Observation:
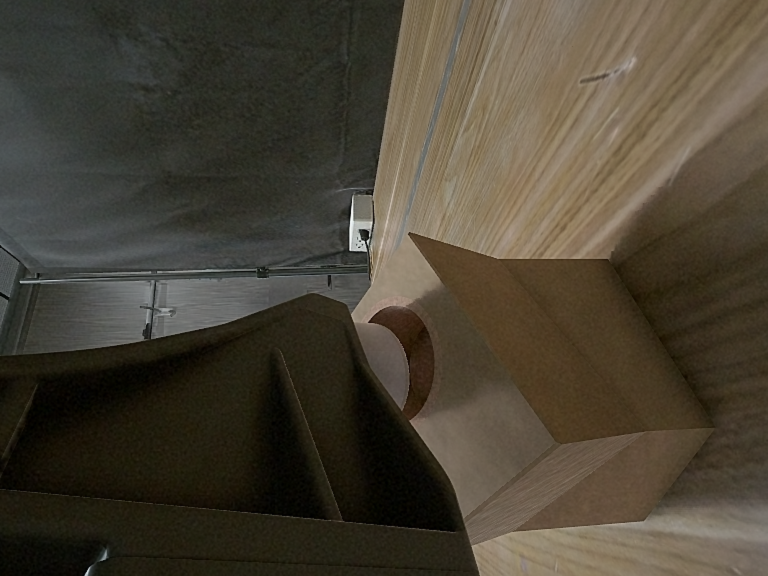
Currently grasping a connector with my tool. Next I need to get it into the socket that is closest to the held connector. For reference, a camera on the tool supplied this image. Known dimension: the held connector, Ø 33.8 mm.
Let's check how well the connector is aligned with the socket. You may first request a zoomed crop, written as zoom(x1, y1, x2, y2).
zoom(250, 250, 530, 530)
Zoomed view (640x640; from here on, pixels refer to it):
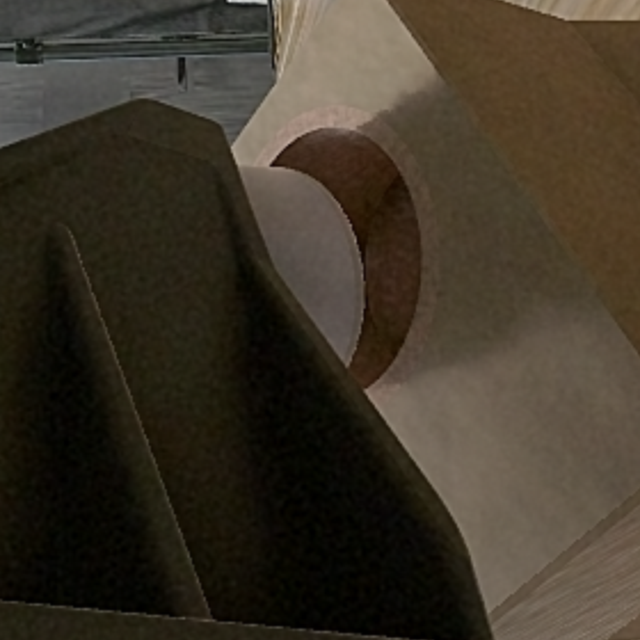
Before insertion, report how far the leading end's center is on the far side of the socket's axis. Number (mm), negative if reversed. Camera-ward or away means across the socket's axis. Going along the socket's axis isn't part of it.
6.4
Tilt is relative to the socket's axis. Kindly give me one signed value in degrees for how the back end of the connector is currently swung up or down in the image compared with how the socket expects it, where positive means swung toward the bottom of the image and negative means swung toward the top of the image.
+3°
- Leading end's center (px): (280,287)
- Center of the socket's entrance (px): (322,261)
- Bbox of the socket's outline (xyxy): [239, 126, 421, 401]
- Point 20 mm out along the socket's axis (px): (203,255)
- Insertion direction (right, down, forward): [0.75, 0.14, 0.64]
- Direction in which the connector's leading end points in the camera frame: [0.73, 0.09, 0.68]
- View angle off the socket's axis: 48 degrees
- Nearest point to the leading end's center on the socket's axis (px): (312,260)
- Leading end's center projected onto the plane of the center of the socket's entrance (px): (290,288)
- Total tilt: 3 degrees
